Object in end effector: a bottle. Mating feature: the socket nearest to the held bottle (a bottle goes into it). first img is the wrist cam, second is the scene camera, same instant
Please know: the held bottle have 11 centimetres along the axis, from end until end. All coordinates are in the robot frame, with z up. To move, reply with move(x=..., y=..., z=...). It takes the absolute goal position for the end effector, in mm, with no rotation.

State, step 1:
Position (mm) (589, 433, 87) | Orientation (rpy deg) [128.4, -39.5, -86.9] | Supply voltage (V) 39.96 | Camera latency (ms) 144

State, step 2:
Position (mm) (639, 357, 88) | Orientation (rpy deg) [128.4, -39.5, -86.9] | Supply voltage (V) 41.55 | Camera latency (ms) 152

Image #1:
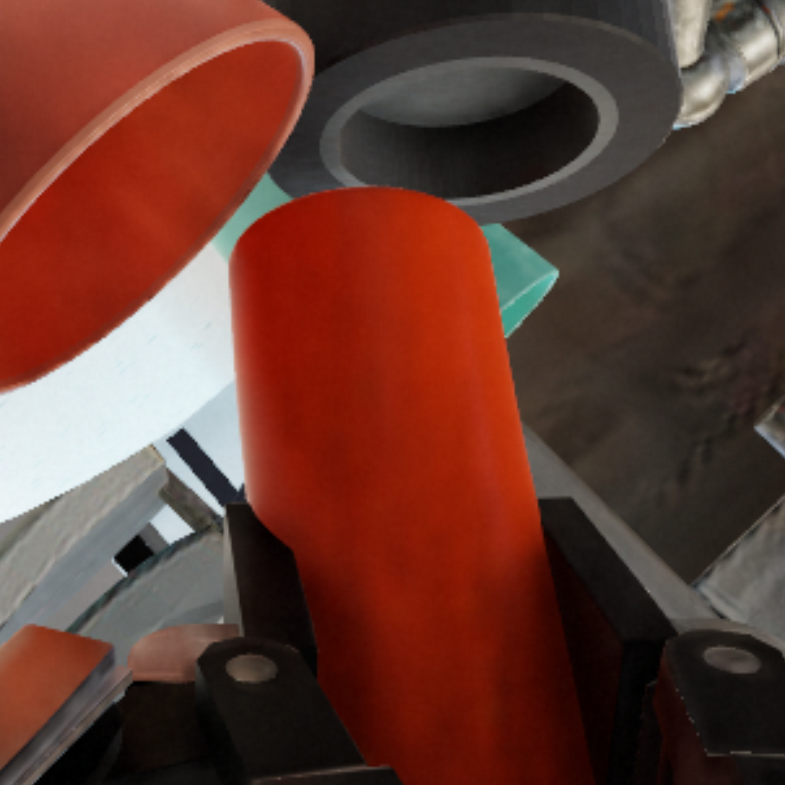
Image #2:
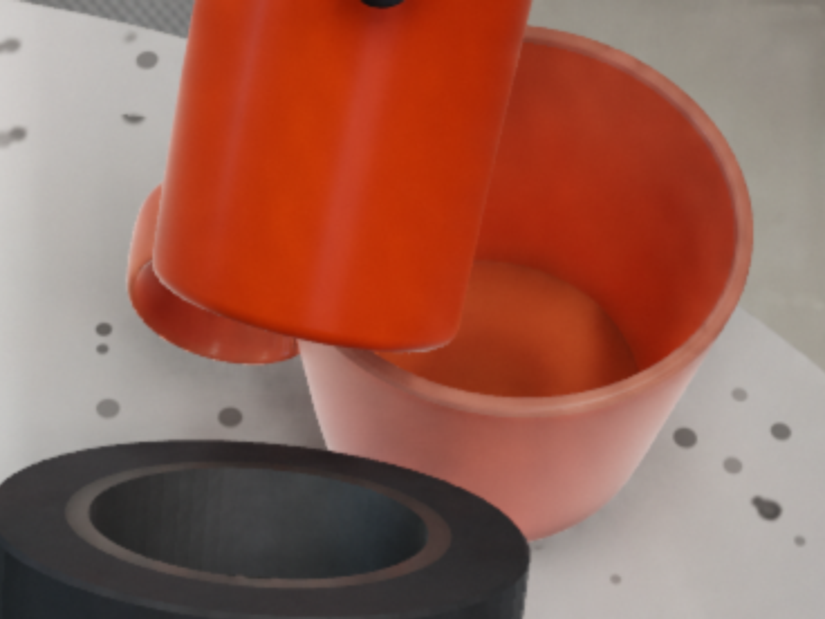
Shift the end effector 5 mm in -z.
move(x=639, y=357, z=83)
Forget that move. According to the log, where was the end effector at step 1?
(589, 433, 87)
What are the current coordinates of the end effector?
(639, 357, 88)
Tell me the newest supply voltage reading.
41.55 V
